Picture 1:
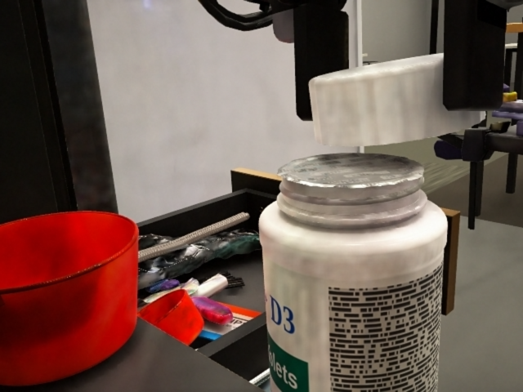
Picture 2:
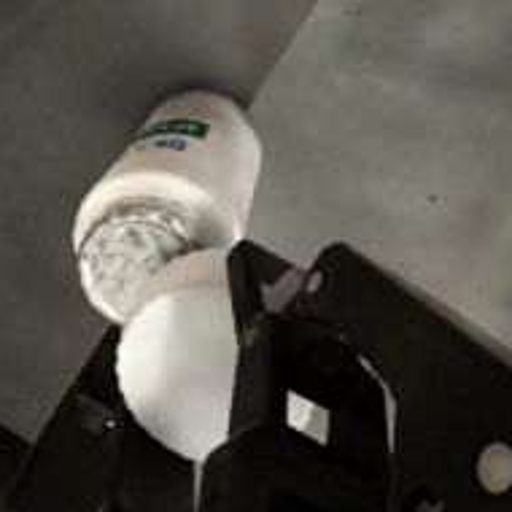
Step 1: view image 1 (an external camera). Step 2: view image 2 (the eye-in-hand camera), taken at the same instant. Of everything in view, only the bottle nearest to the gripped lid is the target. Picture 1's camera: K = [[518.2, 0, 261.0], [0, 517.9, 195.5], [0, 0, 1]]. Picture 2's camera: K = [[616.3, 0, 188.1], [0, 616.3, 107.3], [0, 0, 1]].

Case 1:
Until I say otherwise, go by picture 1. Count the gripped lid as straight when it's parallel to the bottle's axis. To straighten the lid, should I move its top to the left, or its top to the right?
Top to the right
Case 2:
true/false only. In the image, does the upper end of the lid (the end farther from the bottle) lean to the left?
true
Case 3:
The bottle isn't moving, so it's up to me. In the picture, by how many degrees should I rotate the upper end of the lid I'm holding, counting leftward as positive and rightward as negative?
-7.0°
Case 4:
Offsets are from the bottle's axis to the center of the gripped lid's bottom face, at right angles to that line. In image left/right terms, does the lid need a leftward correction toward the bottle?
Yes
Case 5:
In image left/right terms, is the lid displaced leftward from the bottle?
No
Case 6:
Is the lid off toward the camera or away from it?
away
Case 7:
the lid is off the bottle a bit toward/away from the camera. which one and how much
away, 23.7 mm
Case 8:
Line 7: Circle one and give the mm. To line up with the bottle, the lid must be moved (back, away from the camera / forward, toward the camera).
Forward, toward the camera, 23.7 mm
